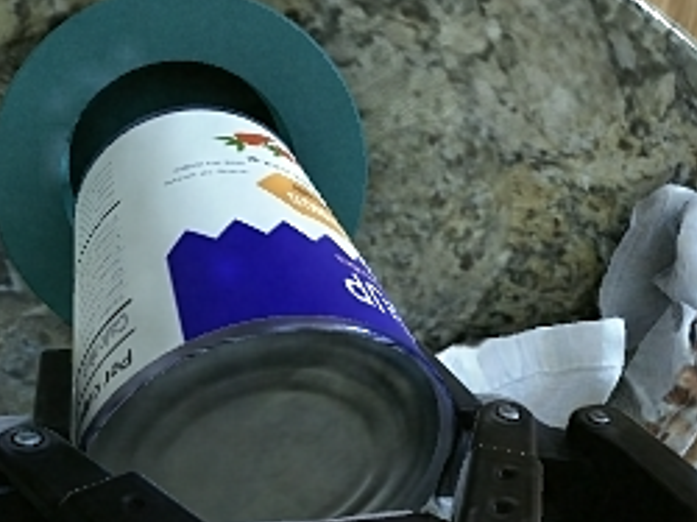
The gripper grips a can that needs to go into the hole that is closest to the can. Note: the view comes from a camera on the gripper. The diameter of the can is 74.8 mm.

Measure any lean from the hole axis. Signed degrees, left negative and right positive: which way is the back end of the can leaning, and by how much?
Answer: +5°
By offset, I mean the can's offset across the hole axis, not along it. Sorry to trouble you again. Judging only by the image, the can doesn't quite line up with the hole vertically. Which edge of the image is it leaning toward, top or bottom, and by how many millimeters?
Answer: Bottom, 10.2 mm
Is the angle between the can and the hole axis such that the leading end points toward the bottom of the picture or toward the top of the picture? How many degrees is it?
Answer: up, 12°
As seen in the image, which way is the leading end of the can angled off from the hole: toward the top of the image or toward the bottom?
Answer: top
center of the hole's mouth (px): (179, 180)
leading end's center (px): (192, 218)
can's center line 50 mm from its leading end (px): (219, 306)
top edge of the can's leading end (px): (198, 104)
